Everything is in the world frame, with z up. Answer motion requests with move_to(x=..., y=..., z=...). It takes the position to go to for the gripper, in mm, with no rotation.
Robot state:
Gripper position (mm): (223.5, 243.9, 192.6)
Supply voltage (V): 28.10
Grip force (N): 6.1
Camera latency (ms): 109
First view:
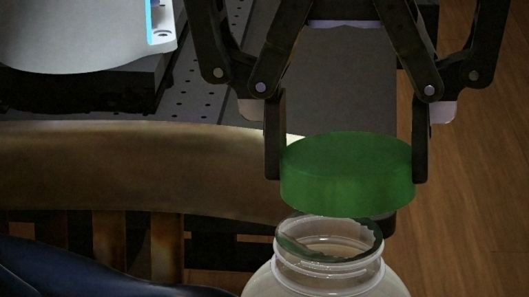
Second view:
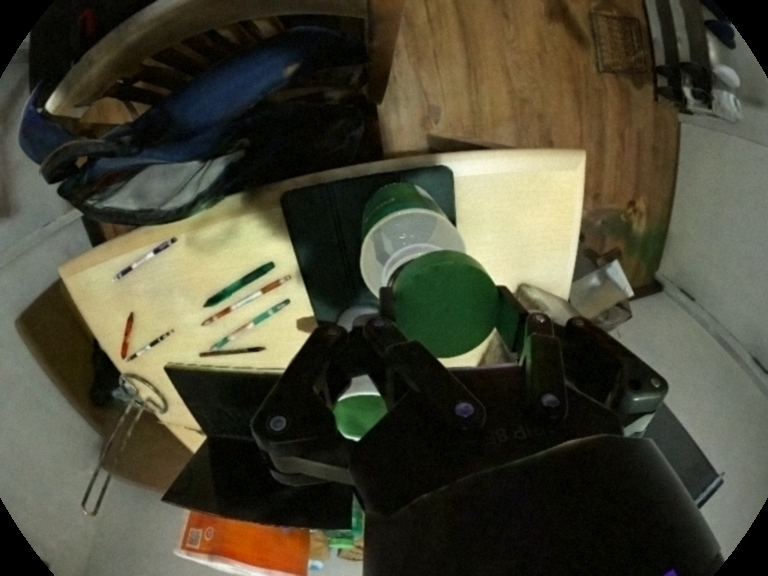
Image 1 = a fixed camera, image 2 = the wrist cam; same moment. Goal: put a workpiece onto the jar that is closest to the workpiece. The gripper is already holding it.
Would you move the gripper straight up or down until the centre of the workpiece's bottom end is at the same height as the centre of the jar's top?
move_to(x=223.5, y=243.9, z=173.8)
